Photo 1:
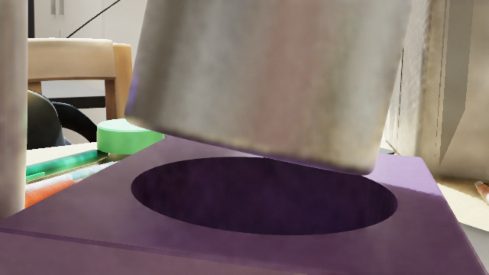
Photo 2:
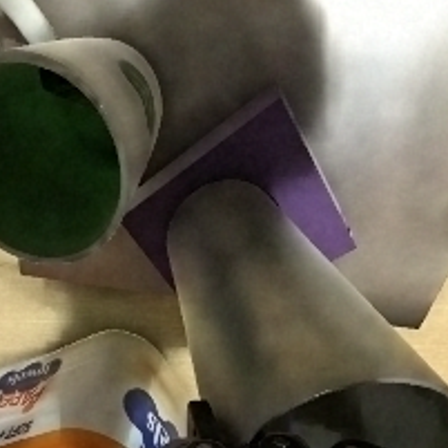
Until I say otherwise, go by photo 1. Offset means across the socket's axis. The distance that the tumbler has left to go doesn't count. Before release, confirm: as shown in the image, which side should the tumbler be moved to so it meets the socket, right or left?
Right
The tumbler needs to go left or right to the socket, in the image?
Right
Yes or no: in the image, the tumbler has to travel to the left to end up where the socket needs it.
No
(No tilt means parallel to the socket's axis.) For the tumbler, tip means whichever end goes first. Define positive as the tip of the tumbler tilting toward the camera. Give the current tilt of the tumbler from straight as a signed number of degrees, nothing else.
10.6
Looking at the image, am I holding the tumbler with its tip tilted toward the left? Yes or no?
Yes
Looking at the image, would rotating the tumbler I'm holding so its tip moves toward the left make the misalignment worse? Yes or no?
Yes
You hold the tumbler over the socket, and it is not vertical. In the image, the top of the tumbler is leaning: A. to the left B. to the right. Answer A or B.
B
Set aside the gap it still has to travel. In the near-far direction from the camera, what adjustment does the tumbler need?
Move it nearer the camera.
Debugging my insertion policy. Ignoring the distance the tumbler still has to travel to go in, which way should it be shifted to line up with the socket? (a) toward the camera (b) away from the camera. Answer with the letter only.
a
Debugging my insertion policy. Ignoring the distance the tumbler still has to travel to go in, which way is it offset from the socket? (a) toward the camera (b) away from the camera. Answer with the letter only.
b
